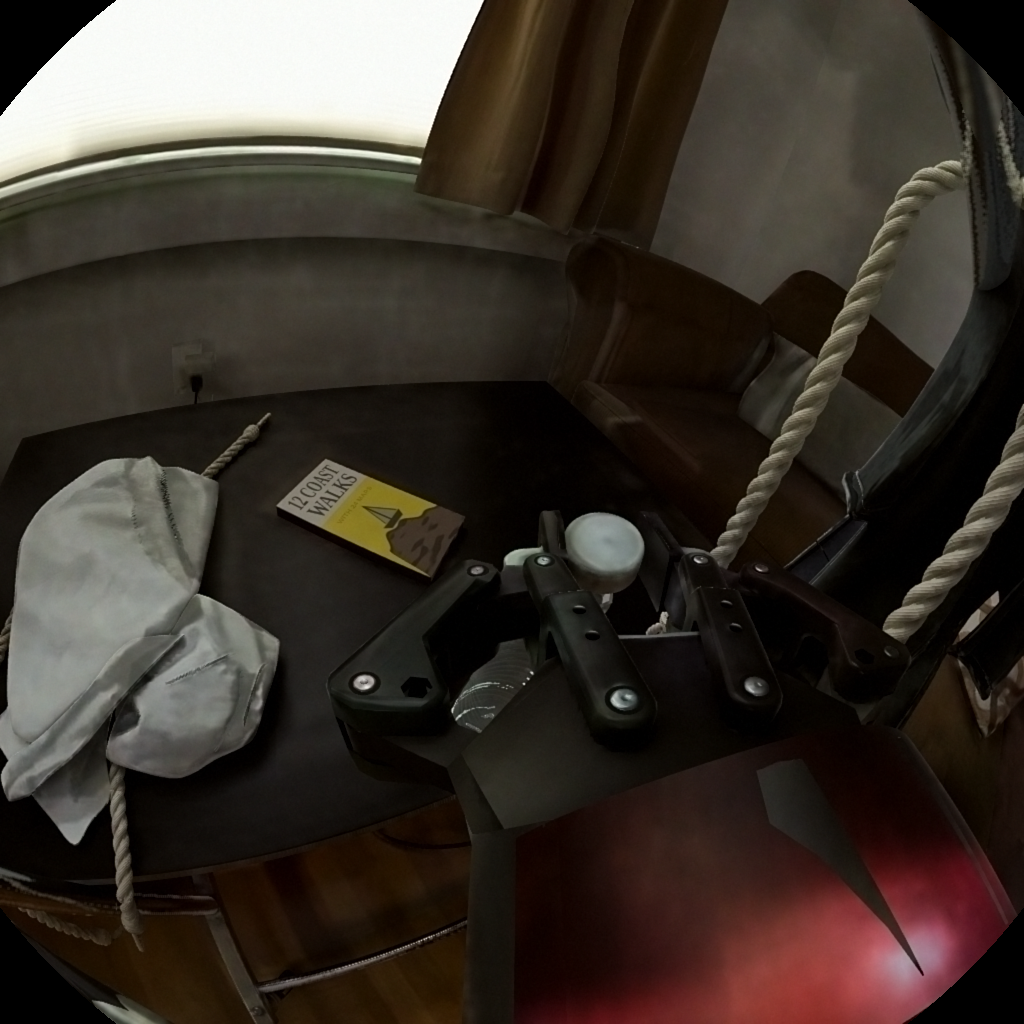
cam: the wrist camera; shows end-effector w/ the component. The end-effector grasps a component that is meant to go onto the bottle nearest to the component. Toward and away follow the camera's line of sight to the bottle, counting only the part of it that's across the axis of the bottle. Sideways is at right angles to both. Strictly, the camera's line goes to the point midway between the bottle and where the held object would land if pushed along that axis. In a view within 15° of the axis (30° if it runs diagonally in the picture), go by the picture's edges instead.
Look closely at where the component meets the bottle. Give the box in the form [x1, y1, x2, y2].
[500, 500, 650, 650]
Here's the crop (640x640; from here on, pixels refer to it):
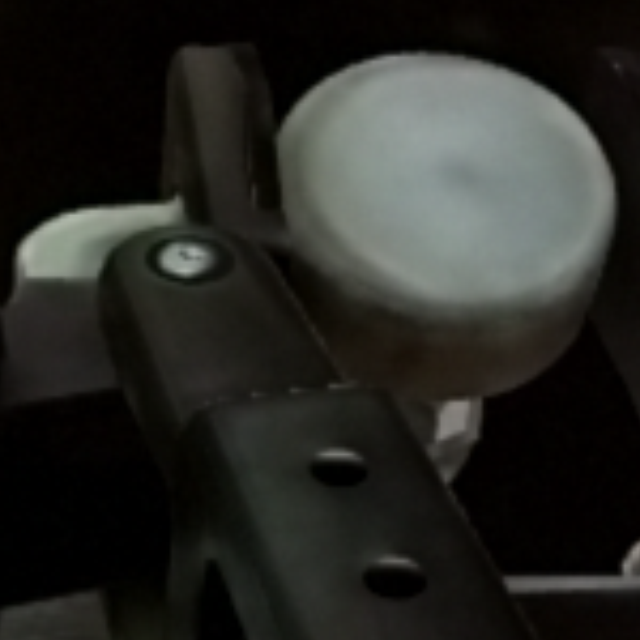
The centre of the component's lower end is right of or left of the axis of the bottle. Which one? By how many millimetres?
left, 0.9 mm
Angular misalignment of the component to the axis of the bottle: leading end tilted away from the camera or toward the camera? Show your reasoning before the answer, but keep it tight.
Leading end at [425, 262]
10 mm back along its center line: [442, 189]
If it were straight, that would be at [471, 183]
The difference has a component of 15.7 px toward the camera
At about 7.46 px/mm, that's 15.7 / 7.46 = 2.1 mm
Its rear end leans asin(2.1 / 10) = 12° that way, so its leading end points away from the camera
=> away
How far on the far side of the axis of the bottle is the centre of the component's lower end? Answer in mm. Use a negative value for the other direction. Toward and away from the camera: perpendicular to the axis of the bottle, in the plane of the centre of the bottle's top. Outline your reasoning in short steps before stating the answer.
Leading end at [425, 262], bottle at [374, 364]
Gap along the axis ≈ 18.8 mm
Pushed straight on, it lands at [346, 392]
Its miss has a component of 39.2 px toward the camera
Scale that way ≈ 7.45 px/mm
Offset = 39.2 / 7.45 = 5.3 mm
=> -5.3
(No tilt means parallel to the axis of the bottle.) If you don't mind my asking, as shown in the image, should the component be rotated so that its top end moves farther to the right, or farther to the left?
Its top end should move 11° farther to the right.
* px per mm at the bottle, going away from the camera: 7.3
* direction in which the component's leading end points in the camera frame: [0.01, 0.69, 0.73]
